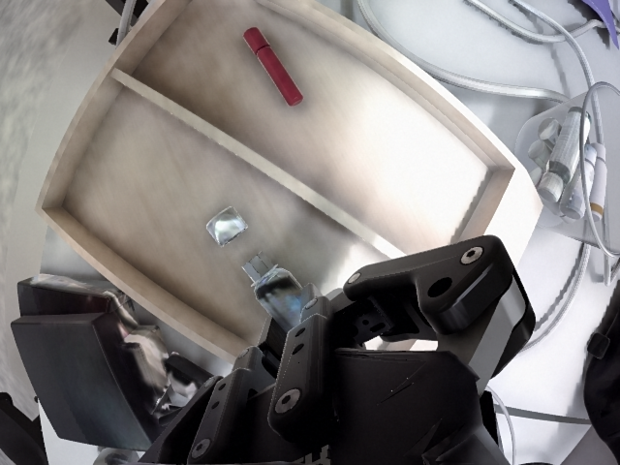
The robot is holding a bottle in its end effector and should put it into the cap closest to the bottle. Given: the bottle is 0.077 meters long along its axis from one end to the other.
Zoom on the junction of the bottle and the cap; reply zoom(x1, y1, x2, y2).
zoom(200, 210, 320, 330)
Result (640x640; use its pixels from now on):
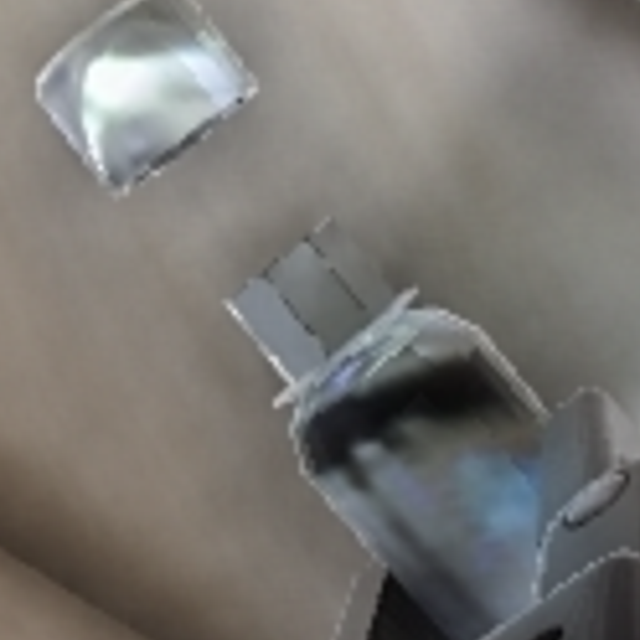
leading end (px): [278, 260]
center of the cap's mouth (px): [186, 142]
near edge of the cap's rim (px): [183, 137]
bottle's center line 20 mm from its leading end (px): [412, 423]
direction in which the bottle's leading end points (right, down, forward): [-0.62, -0.78, -0.06]
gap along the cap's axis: 14 mm
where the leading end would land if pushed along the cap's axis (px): [185, 141]
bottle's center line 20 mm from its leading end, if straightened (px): [410, 424]
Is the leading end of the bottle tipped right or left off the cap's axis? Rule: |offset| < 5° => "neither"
neither
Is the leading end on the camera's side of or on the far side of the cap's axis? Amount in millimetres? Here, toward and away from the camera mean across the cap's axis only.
Unclear from this view: probably between 22 mm to the camera's side and 8 mm to the far side. A closer look or another angle would help.
